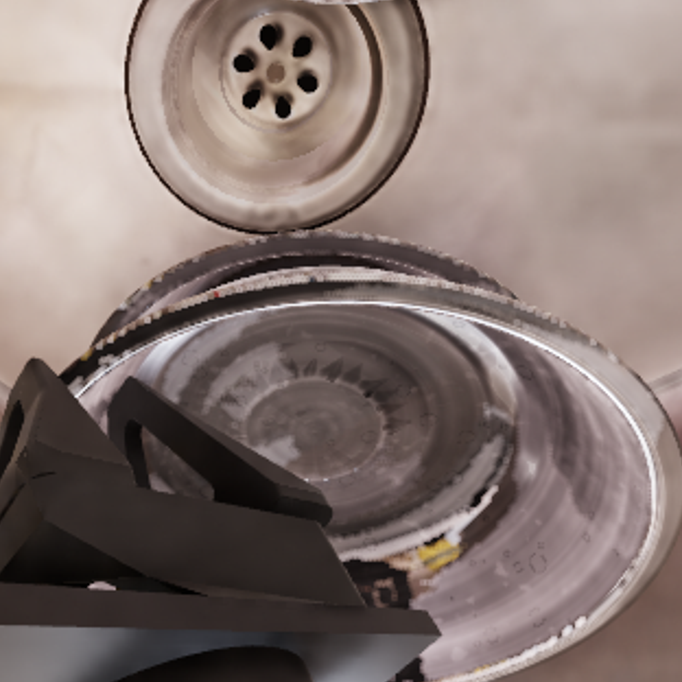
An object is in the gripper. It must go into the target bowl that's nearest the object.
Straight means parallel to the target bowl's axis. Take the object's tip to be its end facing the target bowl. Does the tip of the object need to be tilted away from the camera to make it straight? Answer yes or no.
no
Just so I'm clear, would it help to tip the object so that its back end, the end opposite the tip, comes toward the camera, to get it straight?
No
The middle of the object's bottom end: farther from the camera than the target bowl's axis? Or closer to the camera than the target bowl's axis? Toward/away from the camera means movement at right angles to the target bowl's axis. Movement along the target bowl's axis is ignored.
Closer
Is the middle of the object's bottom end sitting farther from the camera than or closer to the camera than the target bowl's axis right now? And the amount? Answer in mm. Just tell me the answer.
Closer, 19 mm
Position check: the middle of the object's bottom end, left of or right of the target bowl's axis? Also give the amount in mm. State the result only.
Right, 2 mm
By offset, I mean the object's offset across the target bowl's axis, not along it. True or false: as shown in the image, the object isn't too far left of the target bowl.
True
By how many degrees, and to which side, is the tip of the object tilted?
2° to the left
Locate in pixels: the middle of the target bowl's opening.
(309, 452)
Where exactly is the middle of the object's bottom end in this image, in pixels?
(312, 429)
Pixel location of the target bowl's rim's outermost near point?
(306, 252)
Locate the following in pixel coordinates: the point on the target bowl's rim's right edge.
(548, 455)
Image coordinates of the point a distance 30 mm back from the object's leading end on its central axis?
(316, 486)
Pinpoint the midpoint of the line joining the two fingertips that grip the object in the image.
(76, 383)
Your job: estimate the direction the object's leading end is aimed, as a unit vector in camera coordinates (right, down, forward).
[0.08, -0.60, 0.80]
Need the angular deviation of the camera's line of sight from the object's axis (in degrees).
43 deg
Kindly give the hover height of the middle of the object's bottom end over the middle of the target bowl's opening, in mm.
5 mm
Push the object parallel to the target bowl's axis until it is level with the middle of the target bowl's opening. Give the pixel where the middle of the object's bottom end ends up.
(312, 420)
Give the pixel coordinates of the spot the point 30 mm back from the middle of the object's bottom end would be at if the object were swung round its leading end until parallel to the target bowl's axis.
(313, 488)
